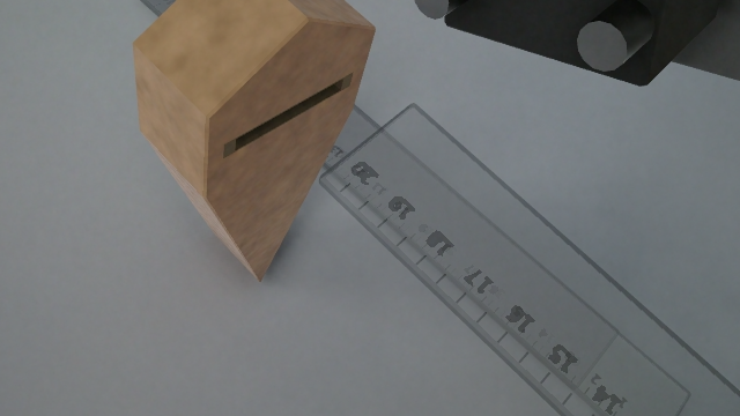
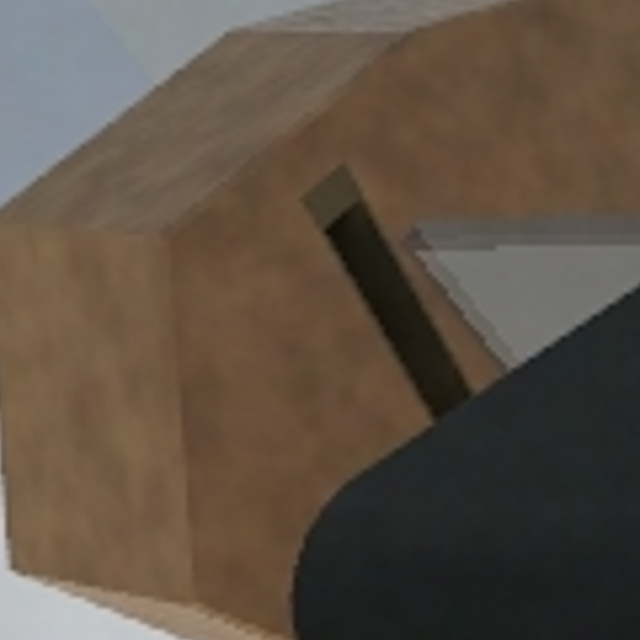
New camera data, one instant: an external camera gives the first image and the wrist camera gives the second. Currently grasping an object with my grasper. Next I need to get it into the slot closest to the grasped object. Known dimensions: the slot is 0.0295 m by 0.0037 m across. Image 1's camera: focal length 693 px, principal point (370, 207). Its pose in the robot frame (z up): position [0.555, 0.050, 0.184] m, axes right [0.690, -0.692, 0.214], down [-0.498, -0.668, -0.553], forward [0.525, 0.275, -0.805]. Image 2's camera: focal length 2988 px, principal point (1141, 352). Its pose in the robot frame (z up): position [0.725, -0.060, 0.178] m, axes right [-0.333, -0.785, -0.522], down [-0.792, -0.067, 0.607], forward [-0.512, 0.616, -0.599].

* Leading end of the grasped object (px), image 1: (366, 140)
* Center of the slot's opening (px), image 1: (291, 113)
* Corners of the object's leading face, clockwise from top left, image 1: (317, 177), (413, 101), (411, 106), (317, 181)
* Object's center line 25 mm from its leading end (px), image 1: (458, 224)
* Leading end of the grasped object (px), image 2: (517, 377)
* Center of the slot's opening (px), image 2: (437, 378)
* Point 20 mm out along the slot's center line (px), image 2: (623, 400)
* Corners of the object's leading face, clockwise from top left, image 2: (410, 220), (631, 504), (618, 523), (394, 238)
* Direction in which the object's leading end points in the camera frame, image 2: [-0.79, -0.01, 0.61]
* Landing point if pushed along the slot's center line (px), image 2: (366, 360)
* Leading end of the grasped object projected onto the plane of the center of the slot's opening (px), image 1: (312, 89)
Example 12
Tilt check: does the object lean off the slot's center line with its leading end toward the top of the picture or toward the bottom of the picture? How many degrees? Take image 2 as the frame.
3.6° down
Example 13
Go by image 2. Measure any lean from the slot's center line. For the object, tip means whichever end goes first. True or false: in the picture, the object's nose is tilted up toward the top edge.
False
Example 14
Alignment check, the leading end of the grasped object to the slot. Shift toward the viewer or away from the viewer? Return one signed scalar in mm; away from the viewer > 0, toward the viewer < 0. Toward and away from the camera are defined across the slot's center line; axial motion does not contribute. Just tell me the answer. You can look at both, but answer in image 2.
+6
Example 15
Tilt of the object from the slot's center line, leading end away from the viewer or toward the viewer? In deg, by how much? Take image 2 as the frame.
0.4° toward
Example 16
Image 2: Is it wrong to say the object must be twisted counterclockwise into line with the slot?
Yes
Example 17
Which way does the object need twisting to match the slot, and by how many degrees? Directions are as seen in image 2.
Clockwise, 7.8°
